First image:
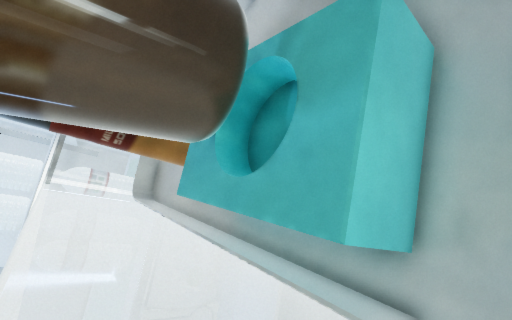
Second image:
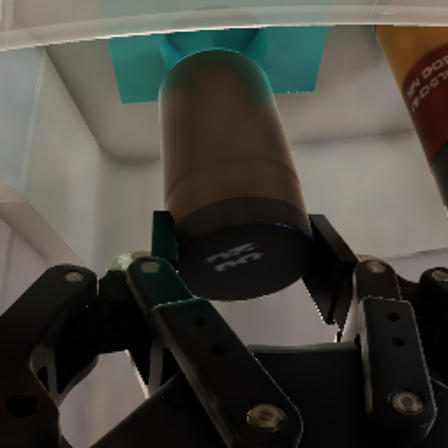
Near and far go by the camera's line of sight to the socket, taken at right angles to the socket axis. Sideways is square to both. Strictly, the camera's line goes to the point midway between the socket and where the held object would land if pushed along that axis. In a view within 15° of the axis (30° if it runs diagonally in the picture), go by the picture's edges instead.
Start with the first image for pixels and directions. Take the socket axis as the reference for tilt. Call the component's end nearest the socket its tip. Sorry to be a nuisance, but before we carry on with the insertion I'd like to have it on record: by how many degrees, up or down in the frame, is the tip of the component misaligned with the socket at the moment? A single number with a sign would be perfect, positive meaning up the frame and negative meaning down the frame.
+8.9°

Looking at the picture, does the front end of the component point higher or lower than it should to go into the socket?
higher

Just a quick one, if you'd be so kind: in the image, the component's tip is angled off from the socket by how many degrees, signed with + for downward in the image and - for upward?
-8.9°

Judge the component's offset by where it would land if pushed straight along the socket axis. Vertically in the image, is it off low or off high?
High

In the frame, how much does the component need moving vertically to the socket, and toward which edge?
7.4 mm, toward the bottom edge
